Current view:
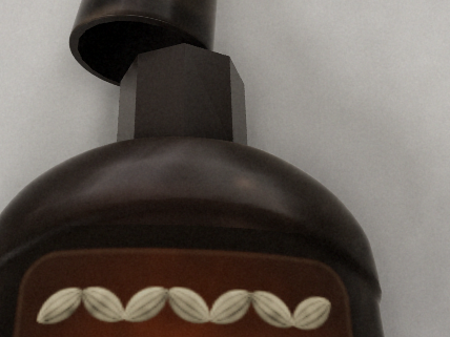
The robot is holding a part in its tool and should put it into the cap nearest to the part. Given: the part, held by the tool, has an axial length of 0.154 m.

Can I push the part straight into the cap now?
No. Tilt the part's tail end 7° left and 8° farther from the camera, pivoting on its leading end. Shift the part 9.8 mm left and 1.6 mm farther from the camera. Then slide it straight in.
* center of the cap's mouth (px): (140, 57)
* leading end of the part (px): (182, 82)
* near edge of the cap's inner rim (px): (144, 22)
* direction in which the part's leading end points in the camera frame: [0.00, -0.82, 0.58]
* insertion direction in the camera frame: [0.14, -0.88, 0.46]
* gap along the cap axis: 5.2 mm
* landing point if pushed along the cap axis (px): (185, 61)
